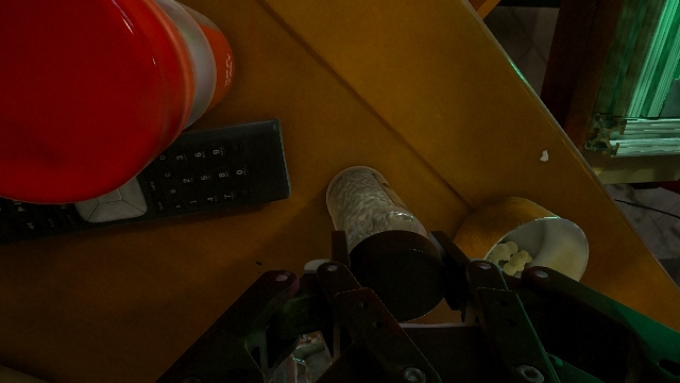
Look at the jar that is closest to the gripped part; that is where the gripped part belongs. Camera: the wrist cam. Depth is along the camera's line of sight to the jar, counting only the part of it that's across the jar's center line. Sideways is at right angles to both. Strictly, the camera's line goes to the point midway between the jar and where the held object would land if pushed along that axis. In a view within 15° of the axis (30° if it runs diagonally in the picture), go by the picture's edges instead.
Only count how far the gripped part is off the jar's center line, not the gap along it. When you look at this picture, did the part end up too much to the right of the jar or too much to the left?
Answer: left
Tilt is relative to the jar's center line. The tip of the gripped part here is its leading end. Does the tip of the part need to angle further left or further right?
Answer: Further left
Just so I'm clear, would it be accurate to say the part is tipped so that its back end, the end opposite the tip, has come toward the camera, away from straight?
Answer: No
